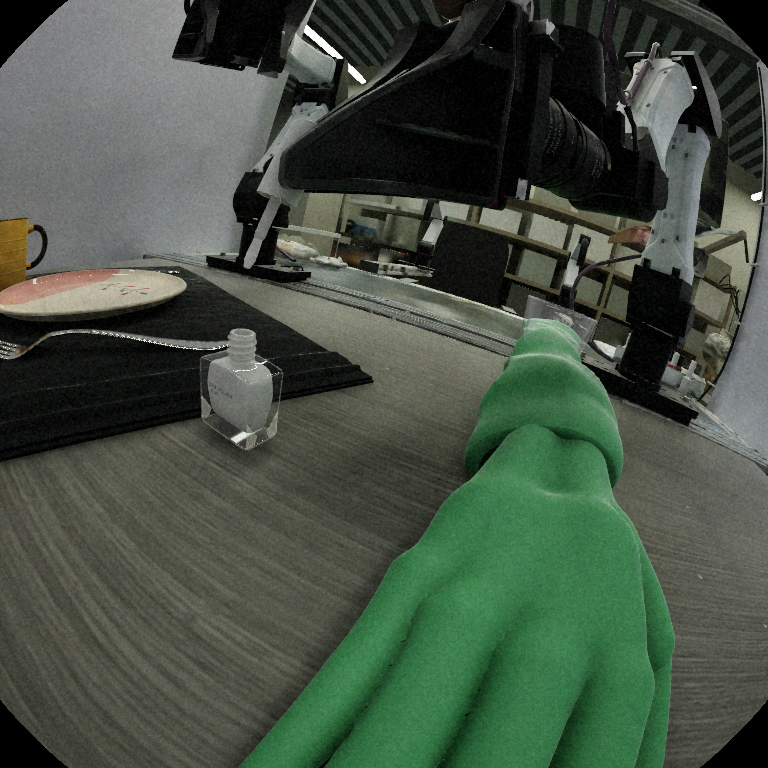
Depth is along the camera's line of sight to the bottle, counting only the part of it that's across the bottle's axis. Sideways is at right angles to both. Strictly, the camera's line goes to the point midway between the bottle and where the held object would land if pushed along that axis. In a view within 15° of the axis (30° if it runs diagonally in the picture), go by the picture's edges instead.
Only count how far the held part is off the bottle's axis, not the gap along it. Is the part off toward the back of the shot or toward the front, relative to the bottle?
Toward the front
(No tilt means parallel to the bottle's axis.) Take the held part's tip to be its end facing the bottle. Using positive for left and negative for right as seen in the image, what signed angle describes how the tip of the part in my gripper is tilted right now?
14°
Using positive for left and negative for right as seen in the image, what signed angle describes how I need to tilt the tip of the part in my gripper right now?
-14°
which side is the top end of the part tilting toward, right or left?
right
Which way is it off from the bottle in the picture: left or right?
Left
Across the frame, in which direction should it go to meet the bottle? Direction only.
right
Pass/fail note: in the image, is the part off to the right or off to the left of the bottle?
Off to the left
